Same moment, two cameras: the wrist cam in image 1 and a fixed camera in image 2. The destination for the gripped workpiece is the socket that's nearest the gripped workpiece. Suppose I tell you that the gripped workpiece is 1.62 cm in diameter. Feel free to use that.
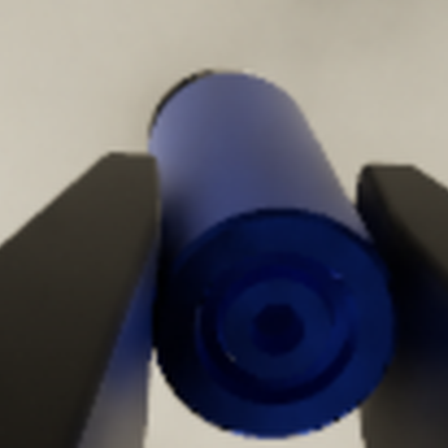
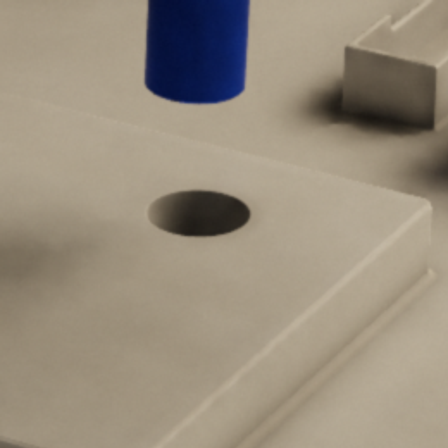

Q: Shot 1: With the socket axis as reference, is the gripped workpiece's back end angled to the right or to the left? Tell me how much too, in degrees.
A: 0°
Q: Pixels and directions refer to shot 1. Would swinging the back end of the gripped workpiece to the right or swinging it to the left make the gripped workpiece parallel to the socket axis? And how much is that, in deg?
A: 0°
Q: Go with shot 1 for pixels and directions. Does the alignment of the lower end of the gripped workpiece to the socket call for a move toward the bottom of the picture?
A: yes
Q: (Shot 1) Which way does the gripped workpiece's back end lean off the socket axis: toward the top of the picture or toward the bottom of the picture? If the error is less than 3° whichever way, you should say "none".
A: down
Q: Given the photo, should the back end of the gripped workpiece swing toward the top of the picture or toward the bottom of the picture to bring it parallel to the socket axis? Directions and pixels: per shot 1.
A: up
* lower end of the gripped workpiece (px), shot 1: (231, 153)
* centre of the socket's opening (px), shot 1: (221, 141)
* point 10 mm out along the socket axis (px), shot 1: (226, 156)
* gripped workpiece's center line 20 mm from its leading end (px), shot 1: (245, 209)
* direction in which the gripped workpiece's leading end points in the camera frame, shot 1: [-0.01, -0.14, 0.99]
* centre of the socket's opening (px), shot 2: (198, 212)
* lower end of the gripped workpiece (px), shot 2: (194, 86)
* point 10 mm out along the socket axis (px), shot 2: (199, 157)
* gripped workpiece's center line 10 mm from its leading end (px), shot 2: (197, 28)
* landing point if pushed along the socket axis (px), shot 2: (191, 219)
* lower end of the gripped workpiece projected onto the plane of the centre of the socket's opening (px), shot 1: (219, 118)
